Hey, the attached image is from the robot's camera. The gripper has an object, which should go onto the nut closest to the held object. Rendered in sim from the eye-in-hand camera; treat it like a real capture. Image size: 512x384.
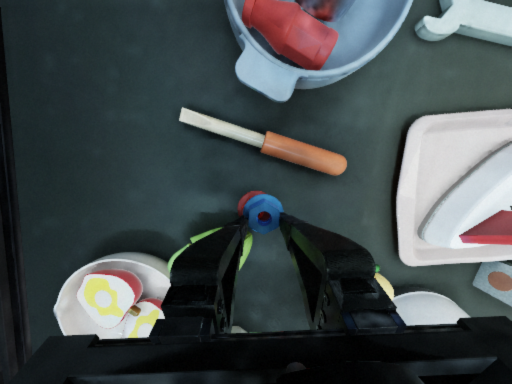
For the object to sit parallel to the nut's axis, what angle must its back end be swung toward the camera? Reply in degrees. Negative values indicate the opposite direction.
3
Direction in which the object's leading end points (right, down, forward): [-0.01, -0.22, 0.98]
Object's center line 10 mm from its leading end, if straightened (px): (264, 216)
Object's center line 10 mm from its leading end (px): (263, 217)
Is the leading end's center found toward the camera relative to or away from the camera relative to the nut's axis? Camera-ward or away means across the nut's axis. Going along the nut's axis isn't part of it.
Away
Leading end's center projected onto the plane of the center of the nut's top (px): (263, 212)
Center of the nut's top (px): (256, 212)
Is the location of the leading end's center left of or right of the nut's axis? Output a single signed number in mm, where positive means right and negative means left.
6
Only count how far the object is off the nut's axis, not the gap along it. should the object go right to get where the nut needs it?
no
